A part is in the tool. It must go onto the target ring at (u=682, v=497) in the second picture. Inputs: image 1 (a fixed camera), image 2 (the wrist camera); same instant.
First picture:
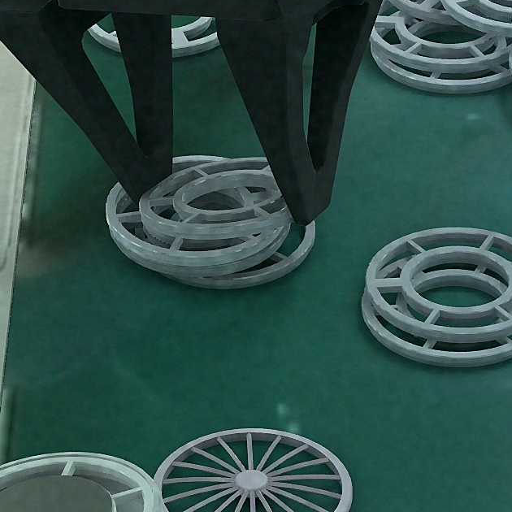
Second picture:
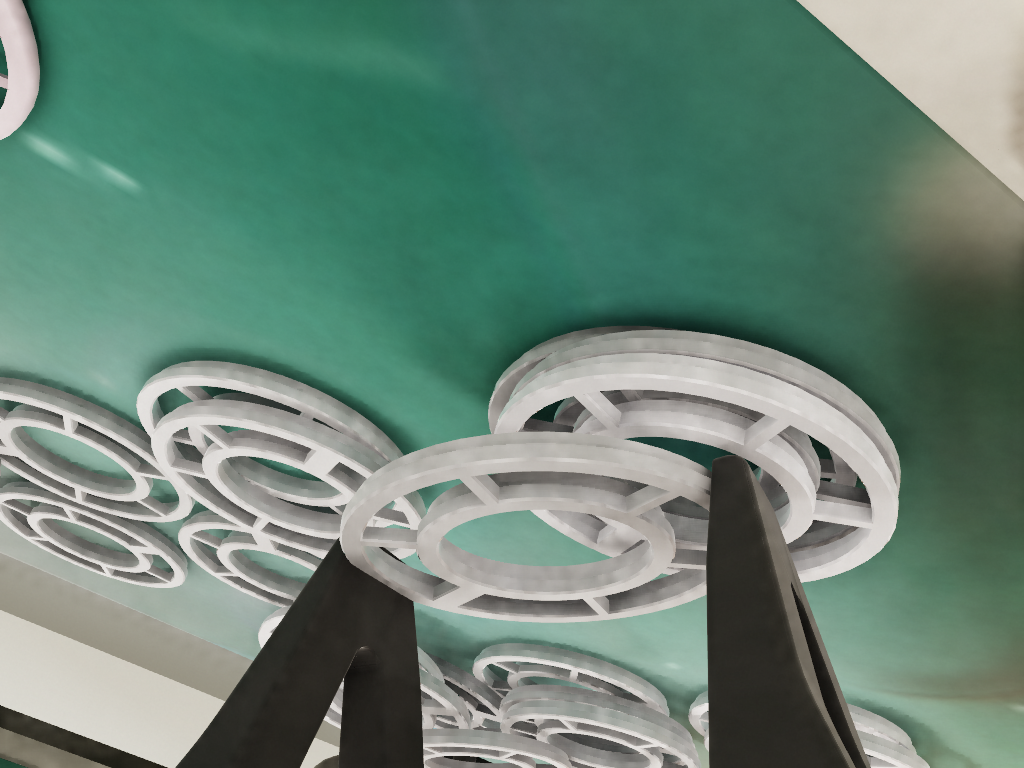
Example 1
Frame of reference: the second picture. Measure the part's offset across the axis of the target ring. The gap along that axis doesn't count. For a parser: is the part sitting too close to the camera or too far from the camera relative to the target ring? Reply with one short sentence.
It is too far from the camera.
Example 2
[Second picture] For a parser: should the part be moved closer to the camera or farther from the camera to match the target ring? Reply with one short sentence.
It should be moved closer to the camera.
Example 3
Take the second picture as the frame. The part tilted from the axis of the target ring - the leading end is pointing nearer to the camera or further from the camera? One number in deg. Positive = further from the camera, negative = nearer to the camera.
-0.5
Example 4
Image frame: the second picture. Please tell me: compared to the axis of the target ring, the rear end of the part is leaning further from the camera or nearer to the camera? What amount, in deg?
0.5° further
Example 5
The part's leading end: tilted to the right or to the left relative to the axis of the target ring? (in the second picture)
left
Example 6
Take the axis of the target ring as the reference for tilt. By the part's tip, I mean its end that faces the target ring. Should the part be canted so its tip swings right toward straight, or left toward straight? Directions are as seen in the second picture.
Right
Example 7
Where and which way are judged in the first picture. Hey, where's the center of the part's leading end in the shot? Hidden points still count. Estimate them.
(233, 205)
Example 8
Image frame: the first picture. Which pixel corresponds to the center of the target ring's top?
(196, 203)
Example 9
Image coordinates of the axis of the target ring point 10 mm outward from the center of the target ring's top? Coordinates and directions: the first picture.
(196, 174)
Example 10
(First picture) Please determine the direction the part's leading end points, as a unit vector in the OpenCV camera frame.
[0.14, 0.92, 0.37]
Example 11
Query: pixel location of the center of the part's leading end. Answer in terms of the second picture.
(545, 524)
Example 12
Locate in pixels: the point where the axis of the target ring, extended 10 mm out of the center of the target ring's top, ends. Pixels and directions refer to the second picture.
(669, 566)
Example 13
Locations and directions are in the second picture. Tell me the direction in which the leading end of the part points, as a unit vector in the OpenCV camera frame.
[0.03, -0.84, 0.54]
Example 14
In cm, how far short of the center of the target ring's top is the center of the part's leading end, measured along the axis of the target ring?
0.77 cm
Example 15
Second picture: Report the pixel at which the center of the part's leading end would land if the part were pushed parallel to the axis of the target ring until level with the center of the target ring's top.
(558, 474)
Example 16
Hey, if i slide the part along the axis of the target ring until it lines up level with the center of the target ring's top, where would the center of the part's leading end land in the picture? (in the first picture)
(233, 228)
